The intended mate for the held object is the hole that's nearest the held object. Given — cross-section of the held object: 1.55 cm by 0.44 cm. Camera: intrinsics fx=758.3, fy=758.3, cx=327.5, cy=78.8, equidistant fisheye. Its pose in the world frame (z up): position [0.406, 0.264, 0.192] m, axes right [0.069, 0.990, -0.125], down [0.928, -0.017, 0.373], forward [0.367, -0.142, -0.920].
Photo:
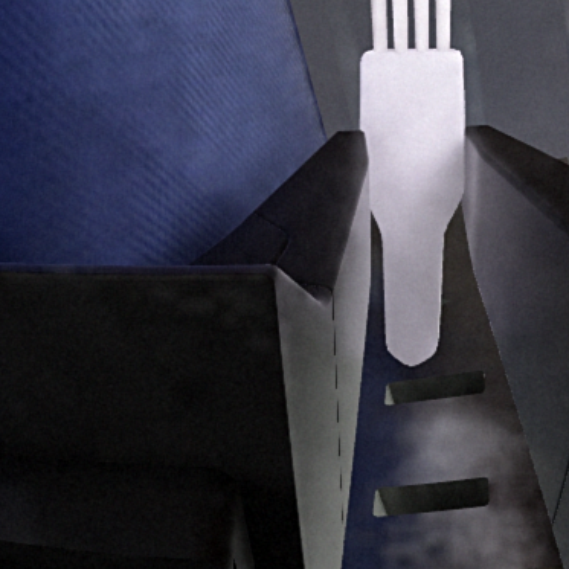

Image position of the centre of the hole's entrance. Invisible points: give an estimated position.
(434, 387)

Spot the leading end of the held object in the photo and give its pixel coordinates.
(412, 361)

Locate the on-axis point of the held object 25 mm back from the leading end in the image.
(413, 214)

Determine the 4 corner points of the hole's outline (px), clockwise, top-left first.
(386, 382), (484, 369), (485, 392), (384, 405)

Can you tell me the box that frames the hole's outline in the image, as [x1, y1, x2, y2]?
[384, 369, 485, 405]

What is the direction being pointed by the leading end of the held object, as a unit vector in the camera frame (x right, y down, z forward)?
[0.03, 0.99, 0.14]

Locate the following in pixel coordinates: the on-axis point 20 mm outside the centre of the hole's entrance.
(410, 296)

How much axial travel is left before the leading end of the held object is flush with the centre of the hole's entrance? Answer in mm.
7 mm

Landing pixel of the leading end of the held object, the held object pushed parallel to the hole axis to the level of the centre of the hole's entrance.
(420, 389)

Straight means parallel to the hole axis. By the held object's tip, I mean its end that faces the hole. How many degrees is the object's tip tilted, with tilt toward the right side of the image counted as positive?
-14°

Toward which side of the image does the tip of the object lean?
Left

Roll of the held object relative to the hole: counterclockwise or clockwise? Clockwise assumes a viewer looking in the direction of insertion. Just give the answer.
Clockwise

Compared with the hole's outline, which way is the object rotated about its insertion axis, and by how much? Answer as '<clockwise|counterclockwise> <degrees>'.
clockwise 2

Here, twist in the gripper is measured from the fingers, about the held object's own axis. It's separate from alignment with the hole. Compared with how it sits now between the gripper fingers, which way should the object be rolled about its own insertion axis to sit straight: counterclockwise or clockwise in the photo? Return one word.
counterclockwise

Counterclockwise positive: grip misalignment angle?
-11°

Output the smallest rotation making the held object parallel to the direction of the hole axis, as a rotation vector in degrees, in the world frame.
[-3, 13, 11]

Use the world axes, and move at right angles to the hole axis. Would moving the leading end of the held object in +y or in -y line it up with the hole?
+y

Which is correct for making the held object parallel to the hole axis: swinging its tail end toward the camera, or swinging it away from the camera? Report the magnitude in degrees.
11° toward

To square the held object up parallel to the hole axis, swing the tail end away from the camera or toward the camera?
Toward
